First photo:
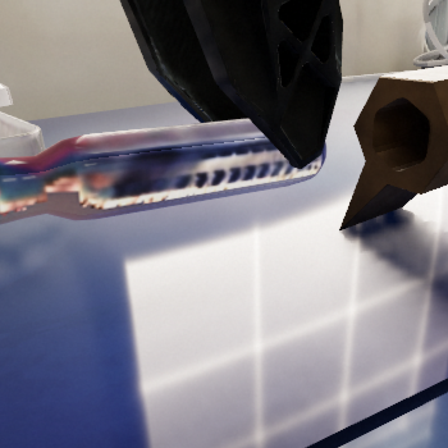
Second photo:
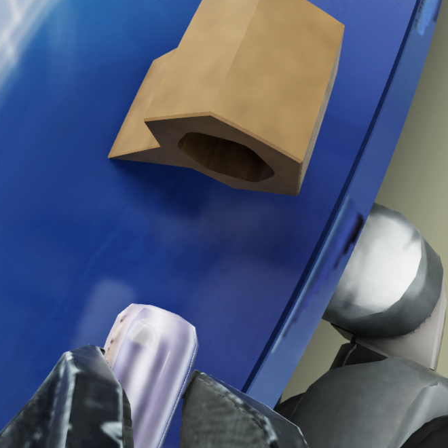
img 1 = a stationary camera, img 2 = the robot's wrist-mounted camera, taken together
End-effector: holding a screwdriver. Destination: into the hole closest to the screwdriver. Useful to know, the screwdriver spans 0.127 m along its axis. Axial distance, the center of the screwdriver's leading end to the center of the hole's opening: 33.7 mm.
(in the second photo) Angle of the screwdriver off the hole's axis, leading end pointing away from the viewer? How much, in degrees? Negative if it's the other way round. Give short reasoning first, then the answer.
Leading end at [165, 310]
10 mm back along its center line: [147, 358]
If it were straight, that would be at [147, 358]
The difference has a component of 0.7 px toward the viewer
At about 0.88 px/mm, that's 0.7 / 0.88 = 0.8 mm
Its tail end leans asin(0.8 / 10) = 5° that way, so its leading end points away from the viewer
Final answer: 5

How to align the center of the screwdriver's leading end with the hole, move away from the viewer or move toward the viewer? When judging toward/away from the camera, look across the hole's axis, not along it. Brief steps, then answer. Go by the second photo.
The second photo: leading end at [165, 310], hole at [224, 158]
The first photo: leading end at [312, 147], hole at [399, 135]
Let g be the gap along the axis, d the offset away from the second photo's camera, and s the offset to the right in the second photo
s ≈ -0.1 mm
In the second photo it looks 30.7 mm out along the axis: 0.94 g + 0.35 d = 30.7
In the first photo it looks -2.6 mm across the axis (down is positive): 0.99 d + 0.12 s = -2.6
Solving: g = 33.6 mm, d = -2.6 mm
Final answer: away
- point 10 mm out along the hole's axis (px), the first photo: [376, 141]
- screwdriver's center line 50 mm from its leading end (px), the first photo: [128, 173]
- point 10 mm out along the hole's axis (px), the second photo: [208, 201]
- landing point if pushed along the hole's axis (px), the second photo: [225, 154]
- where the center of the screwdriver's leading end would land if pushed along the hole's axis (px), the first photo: [398, 126]

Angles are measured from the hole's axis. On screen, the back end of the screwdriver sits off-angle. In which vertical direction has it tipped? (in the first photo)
Up

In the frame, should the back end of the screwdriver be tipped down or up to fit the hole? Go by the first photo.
down
